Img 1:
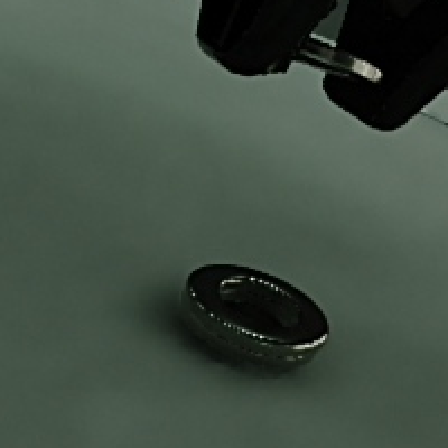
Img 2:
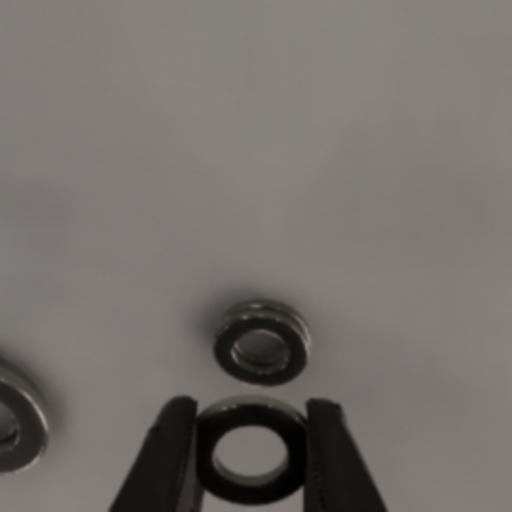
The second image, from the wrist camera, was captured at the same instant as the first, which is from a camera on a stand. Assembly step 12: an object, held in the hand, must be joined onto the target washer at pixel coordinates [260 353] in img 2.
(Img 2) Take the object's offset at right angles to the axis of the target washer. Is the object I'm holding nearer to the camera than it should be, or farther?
It's nearer than it should be.
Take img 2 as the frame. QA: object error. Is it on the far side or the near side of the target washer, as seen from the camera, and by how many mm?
Near side, 11.0 mm
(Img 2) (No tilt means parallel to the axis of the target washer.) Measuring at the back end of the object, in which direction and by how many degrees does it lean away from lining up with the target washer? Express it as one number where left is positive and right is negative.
-4°
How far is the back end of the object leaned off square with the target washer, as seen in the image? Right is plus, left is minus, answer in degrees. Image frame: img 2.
4°
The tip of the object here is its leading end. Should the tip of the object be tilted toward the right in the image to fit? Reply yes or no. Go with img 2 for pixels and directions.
yes
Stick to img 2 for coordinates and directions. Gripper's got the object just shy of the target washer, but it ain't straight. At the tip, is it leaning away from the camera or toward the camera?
Away
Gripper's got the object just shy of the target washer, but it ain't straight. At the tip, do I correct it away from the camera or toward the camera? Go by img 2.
Toward
